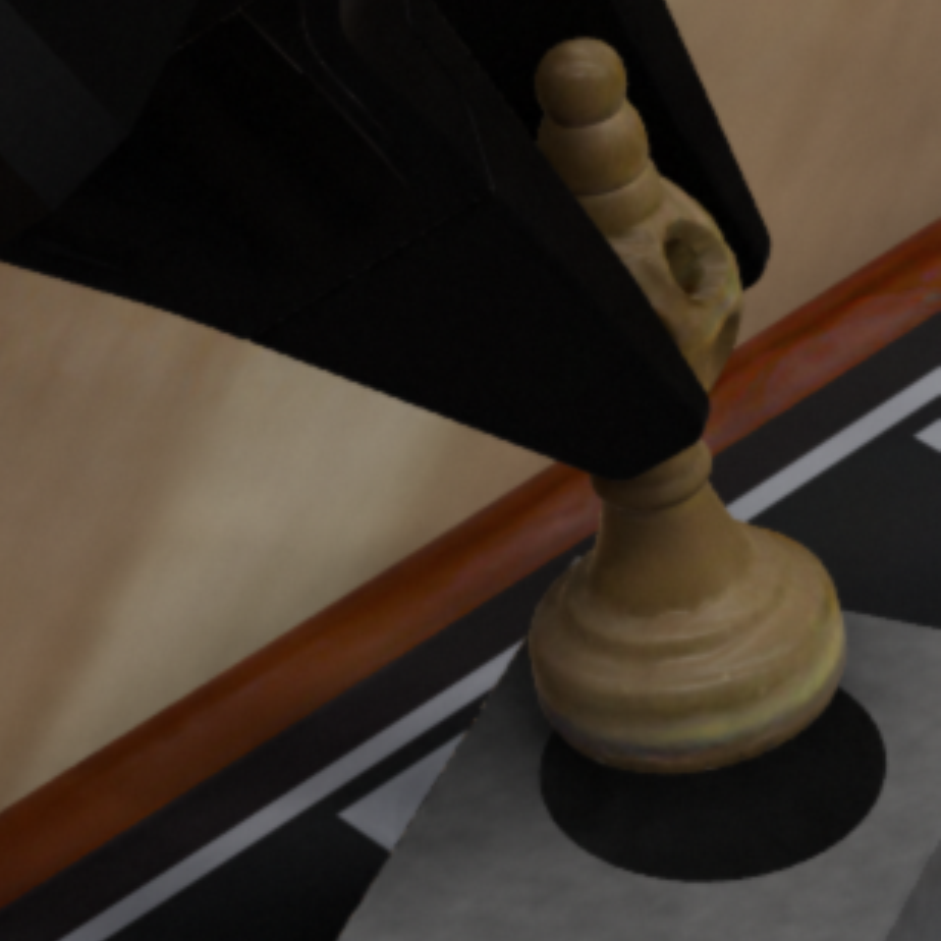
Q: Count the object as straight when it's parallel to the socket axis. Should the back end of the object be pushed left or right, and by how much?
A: Right, 6°
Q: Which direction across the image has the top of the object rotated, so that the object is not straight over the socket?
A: Left
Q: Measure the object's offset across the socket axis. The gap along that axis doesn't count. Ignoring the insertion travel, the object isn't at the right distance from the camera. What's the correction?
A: Bring it closer to the camera.
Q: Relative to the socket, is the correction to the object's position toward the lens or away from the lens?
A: Toward the lens
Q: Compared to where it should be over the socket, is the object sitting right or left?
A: left
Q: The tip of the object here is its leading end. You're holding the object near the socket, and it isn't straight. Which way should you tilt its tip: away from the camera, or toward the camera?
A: away
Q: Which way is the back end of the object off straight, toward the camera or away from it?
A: Away from the camera, by 5°.
